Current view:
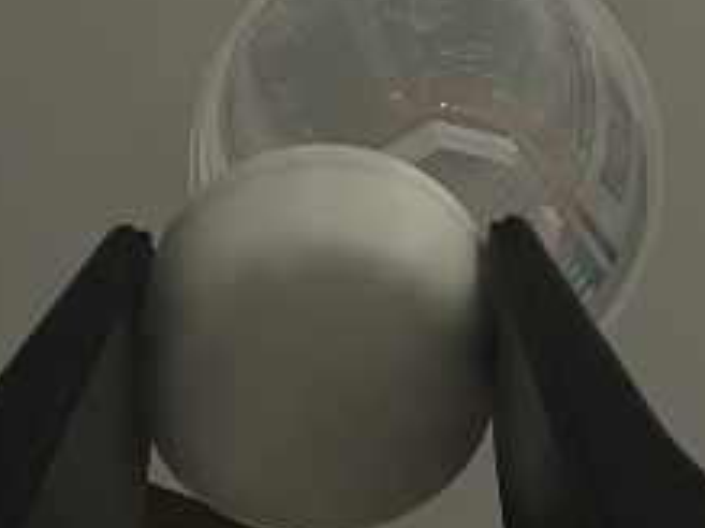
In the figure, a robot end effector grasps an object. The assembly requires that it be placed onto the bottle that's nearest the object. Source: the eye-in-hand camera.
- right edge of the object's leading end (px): (495, 300)
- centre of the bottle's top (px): (454, 242)
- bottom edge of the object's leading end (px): (322, 452)
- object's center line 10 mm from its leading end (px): (319, 374)
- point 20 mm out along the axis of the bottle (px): (470, 290)
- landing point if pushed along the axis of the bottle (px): (324, 206)
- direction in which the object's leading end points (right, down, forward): [-0.06, -0.28, 0.96]
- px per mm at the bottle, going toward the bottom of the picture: 9.4
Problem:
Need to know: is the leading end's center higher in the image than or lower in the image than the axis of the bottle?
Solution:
higher
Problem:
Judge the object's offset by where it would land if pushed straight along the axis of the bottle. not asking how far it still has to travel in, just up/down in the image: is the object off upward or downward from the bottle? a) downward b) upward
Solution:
b
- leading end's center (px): (321, 302)
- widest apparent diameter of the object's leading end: 351 px
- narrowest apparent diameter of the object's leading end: 307 px
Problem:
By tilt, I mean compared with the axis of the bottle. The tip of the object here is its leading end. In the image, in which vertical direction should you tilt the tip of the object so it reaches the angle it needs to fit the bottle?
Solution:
Down
